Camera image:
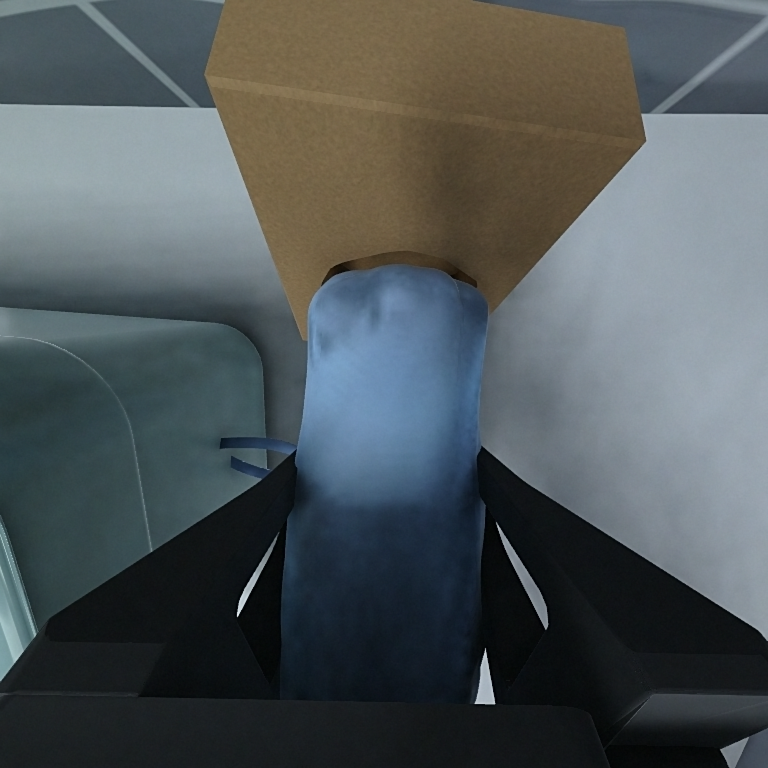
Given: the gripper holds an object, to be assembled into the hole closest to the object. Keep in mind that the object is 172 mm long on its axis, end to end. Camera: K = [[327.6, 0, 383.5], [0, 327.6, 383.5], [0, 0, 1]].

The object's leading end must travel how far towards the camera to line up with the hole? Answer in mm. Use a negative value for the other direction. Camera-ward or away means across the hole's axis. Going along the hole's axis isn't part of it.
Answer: -17
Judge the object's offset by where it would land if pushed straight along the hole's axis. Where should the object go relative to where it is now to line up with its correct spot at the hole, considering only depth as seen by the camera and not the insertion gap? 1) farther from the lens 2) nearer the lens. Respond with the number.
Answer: 1
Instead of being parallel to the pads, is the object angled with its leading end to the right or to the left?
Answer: right
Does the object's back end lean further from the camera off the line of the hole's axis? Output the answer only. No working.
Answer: yes
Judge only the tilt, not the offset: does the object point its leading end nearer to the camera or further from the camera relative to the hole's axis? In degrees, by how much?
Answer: nearer, 10 degrees
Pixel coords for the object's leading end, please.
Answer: [397, 286]
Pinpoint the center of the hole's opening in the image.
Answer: [398, 296]
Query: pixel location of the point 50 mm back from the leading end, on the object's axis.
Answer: [391, 442]
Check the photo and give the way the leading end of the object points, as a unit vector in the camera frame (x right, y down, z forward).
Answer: [0.04, -1.00, 0.08]
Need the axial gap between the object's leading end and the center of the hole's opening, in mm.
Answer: 6 mm
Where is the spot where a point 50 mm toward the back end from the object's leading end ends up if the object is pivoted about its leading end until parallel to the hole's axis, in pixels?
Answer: [389, 442]
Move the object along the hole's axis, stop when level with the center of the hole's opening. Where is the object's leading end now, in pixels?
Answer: [398, 269]
